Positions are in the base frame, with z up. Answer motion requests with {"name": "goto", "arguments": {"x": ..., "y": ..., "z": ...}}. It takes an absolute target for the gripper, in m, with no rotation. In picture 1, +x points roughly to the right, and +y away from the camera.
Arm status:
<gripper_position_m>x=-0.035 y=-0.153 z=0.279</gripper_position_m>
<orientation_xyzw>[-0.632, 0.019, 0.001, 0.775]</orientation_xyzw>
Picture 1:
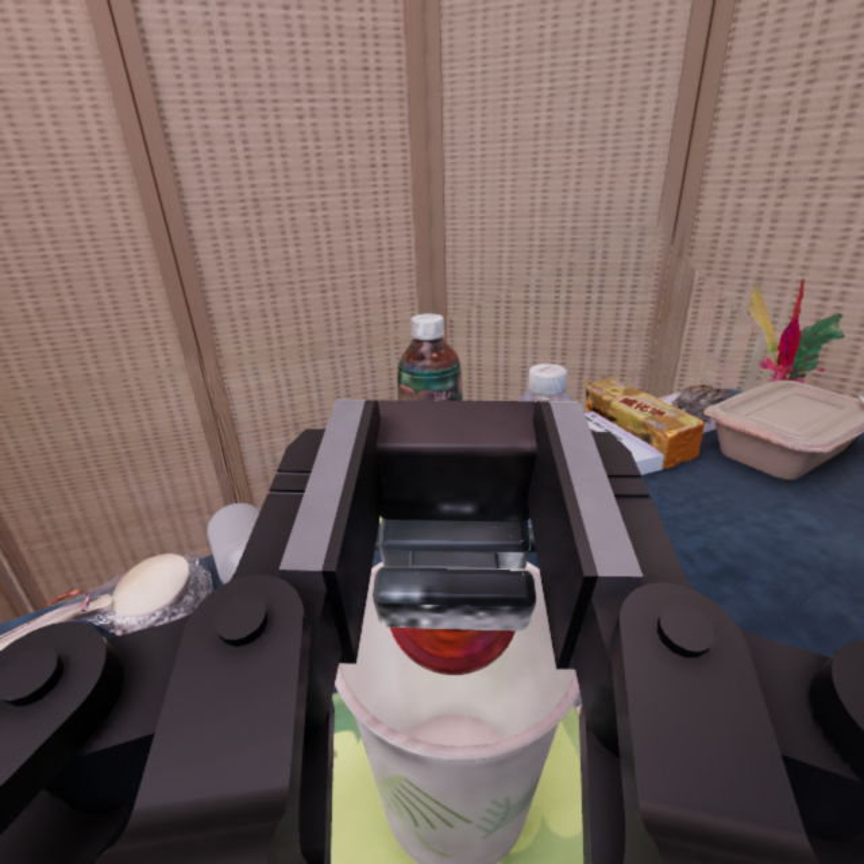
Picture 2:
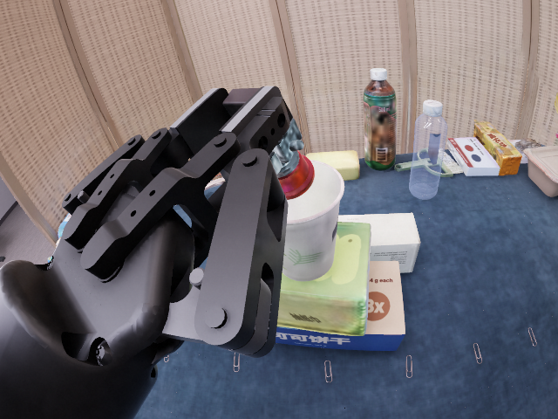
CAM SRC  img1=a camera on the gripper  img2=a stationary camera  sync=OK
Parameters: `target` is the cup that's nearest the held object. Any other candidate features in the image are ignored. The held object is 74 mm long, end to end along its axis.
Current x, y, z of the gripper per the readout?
x=-0.035 y=-0.153 z=0.279
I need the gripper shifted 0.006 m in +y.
{"name": "goto", "arguments": {"x": -0.035, "y": -0.147, "z": 0.279}}
